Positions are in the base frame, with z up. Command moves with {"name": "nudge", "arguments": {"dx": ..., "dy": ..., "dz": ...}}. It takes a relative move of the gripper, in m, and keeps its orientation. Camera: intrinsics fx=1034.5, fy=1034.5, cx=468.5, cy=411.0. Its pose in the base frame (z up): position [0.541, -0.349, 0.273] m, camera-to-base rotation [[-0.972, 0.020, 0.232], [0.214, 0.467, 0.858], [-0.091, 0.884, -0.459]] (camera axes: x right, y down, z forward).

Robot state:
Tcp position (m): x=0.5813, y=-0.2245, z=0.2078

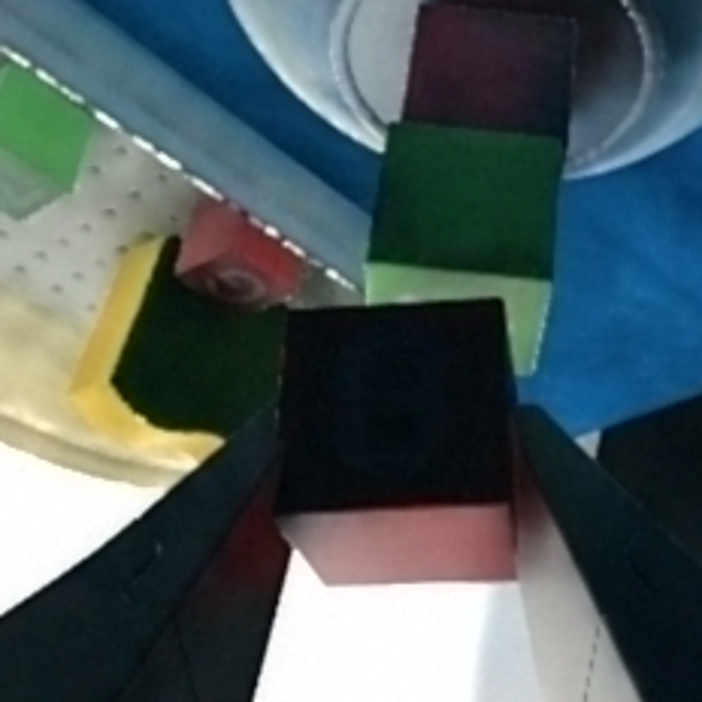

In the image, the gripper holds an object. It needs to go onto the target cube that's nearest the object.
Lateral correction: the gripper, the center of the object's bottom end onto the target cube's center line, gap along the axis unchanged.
{"name": "nudge", "arguments": {"dx": -0.0009, "dy": 0.0166, "dz": 0.0000}}
